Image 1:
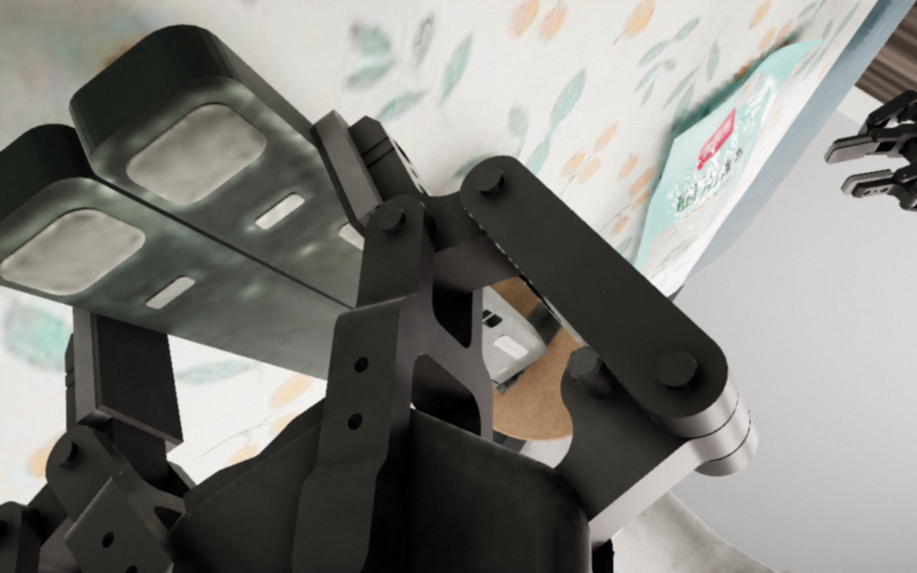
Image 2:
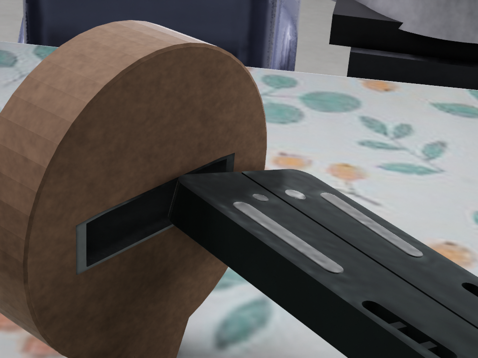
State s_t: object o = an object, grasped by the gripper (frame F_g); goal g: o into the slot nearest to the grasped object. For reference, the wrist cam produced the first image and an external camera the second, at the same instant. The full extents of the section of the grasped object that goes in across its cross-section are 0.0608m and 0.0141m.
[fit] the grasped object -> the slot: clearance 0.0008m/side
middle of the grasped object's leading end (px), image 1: (493, 373)
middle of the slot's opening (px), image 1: (536, 332)
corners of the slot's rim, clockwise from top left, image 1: (564, 275), (588, 295), (507, 388), (486, 367)
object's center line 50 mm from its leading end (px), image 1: (462, 356)
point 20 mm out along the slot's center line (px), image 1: (523, 330)
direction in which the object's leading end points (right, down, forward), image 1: [0.32, 0.25, 0.91]
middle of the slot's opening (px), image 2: (160, 209)
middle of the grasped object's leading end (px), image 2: (233, 189)
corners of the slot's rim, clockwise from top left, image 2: (86, 222), (226, 157), (223, 198), (86, 267)
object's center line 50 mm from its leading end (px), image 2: (340, 262)
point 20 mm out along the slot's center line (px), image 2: (207, 233)
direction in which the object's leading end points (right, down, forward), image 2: [-0.64, -0.43, 0.63]
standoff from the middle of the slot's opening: 5.7 mm
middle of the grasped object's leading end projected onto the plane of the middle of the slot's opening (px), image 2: (221, 183)
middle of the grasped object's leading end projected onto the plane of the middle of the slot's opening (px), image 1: (497, 373)
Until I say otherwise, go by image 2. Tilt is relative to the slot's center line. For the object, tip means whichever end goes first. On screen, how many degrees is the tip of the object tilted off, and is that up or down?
7°, up
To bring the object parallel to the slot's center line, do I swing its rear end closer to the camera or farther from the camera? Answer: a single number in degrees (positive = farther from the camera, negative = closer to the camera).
6
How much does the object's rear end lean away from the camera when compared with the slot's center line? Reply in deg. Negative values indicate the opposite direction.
-6
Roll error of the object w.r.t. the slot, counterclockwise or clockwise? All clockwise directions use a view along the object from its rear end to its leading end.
clockwise
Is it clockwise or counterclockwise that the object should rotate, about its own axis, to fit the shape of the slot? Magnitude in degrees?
counterclockwise, 13 degrees
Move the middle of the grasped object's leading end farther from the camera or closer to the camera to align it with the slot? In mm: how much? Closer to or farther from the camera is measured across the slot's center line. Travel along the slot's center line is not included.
closer, 24.3 mm
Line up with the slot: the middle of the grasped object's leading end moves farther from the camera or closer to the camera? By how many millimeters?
closer, 24.3 mm
